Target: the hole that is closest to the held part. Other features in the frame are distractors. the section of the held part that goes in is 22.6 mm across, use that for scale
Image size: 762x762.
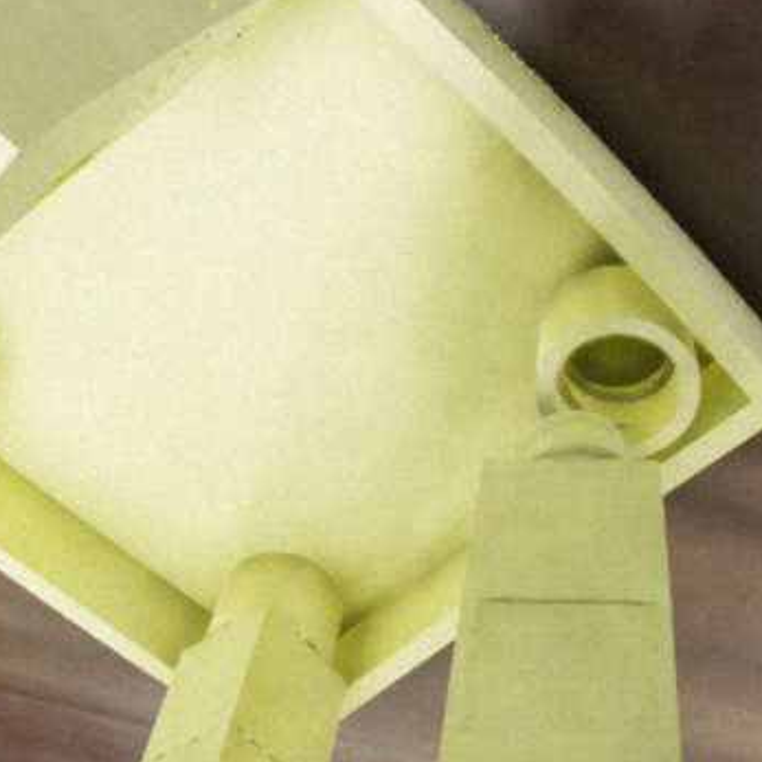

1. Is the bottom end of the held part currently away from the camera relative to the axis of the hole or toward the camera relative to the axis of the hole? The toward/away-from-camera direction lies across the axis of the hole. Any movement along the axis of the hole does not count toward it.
Away
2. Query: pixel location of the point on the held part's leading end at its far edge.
(575, 495)
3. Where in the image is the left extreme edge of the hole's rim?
(552, 391)
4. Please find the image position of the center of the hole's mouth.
(617, 391)
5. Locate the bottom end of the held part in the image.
(574, 452)
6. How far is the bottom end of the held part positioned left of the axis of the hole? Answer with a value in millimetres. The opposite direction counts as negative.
8.4
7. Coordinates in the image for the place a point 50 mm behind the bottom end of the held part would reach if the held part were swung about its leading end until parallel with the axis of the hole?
(571, 620)
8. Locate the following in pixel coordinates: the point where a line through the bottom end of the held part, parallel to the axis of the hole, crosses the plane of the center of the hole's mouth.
(575, 441)
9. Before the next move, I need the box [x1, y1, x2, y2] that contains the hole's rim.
[553, 334, 682, 445]
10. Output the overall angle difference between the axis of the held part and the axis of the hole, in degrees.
0 deg
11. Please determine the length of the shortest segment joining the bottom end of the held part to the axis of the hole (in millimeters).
14.2 mm
